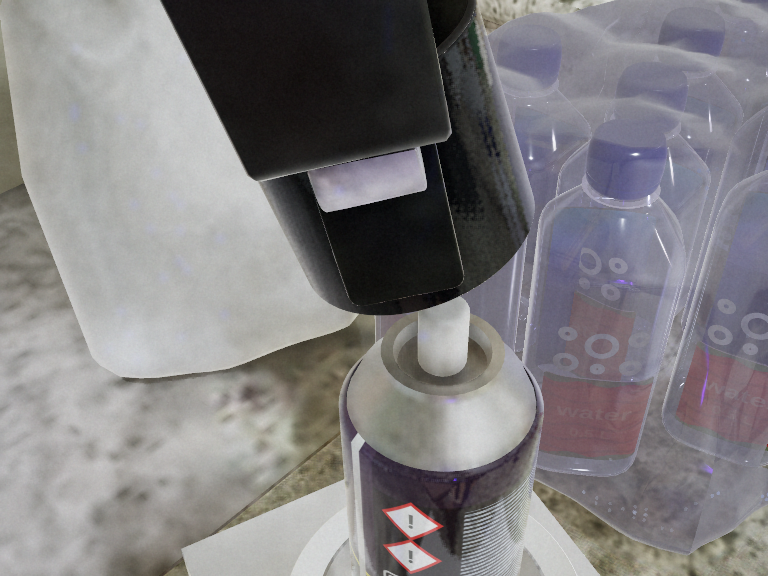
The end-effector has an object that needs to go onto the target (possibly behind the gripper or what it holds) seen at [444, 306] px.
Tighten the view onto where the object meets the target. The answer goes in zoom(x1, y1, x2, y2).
zoom(230, 110, 600, 480)
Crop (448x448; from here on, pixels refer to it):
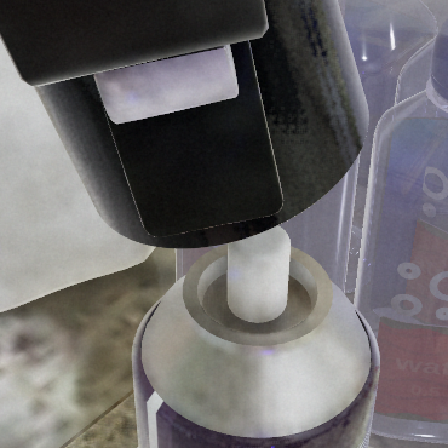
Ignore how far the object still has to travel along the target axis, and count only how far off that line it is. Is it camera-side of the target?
No.
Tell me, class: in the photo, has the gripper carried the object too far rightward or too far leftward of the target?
It has carried it too far leftward.
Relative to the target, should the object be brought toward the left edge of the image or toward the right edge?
It should be brought toward the right edge.
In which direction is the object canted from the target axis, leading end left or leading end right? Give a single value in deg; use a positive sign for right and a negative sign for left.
+17.5
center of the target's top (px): x=259, y=237
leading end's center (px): x=225, y=144
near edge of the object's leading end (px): x=223, y=245
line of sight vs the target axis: 48.3 degrees
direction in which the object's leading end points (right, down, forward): [0.32, 0.71, 0.63]
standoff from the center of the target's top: 20 mm
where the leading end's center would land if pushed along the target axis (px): x=225, y=229
